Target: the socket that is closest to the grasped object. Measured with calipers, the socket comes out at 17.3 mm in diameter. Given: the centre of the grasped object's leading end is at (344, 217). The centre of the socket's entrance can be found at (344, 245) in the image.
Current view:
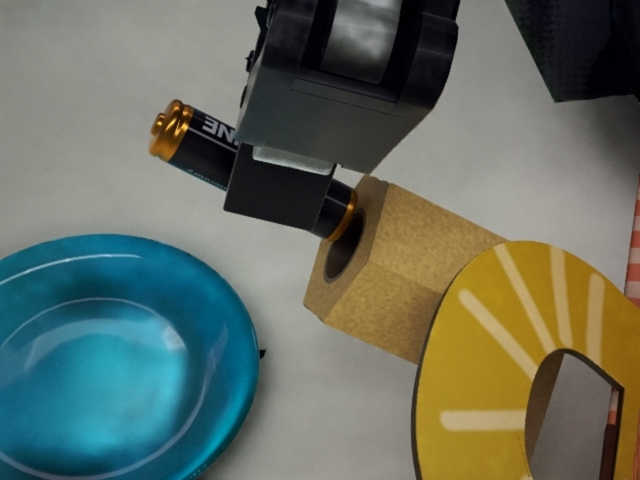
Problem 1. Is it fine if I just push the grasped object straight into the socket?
Not yet. Shift the grasped object 0.006 m toward the bottom of the picture and 0.004 m toward the viewer. Then push it straight in.
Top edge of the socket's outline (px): (360, 212)
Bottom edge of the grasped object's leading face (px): (331, 243)
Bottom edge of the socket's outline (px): (328, 278)
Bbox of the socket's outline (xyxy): [326, 212, 363, 278]
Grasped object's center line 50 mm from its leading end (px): (155, 122)
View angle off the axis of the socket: 72 degrees
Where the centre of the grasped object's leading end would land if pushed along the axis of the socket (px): (350, 219)
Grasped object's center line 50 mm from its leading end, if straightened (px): (153, 126)
